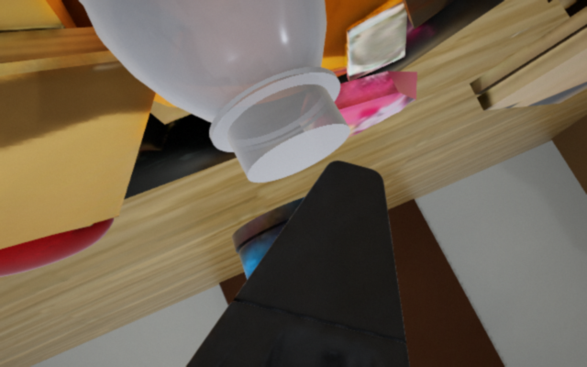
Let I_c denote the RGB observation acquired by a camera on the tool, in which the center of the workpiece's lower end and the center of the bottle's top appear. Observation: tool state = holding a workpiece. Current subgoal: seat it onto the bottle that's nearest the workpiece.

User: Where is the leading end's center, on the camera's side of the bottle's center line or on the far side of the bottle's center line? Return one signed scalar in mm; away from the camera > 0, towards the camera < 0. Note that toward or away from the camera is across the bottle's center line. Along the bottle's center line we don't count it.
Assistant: 1.3

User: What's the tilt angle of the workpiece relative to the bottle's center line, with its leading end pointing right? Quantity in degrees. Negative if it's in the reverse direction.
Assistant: 5.1

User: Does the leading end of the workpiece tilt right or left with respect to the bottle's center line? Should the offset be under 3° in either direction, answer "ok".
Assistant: Right

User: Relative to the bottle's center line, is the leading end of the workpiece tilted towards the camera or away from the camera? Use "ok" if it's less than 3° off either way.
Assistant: ok
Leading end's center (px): (299, 215)
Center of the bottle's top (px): (299, 155)
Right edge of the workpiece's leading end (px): (366, 190)
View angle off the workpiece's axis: 78.1°
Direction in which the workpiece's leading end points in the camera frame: [-0.33, -0.90, 0.27]
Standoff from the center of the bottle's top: 12.5 mm
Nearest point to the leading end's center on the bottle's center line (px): (322, 203)
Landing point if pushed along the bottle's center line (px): (276, 167)
